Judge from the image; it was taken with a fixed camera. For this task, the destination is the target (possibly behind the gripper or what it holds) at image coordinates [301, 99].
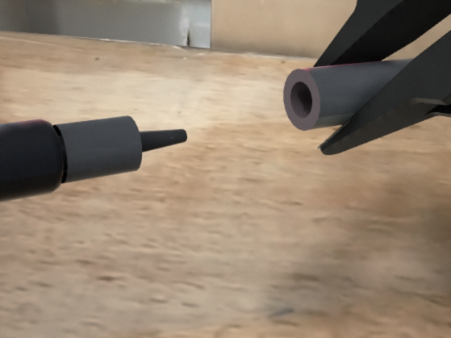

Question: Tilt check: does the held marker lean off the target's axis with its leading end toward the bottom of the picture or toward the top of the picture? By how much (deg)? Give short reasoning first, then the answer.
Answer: Leading end at [185, 135]
30 mm back along its center line: [44, 156]
If it were straight, that would be at [44, 155]
The difference has a component of 0.5 px toward the bottom of the picture
At about 5.17 px/mm, that's 0.5 / 5.17 = 0.1 mm
Its back end leans asin(0.1 / 30) = 0° that way
Answer: 0°
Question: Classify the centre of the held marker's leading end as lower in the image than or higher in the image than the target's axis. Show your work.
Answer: Leading end at [185, 135], target at [301, 99]
Gap along the axis ≈ 32.6 mm
Pushed straight in, it lands at [304, 118]
Its miss has a component of 18.6 px toward the bottom of the picture
Scale that way ≈ 4.07 px/mm
Offset = 18.6 / 4.07 = 4.6 mm
Answer: lower
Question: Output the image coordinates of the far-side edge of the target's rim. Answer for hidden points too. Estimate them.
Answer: [290, 101]
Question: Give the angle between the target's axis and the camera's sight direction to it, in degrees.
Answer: 54
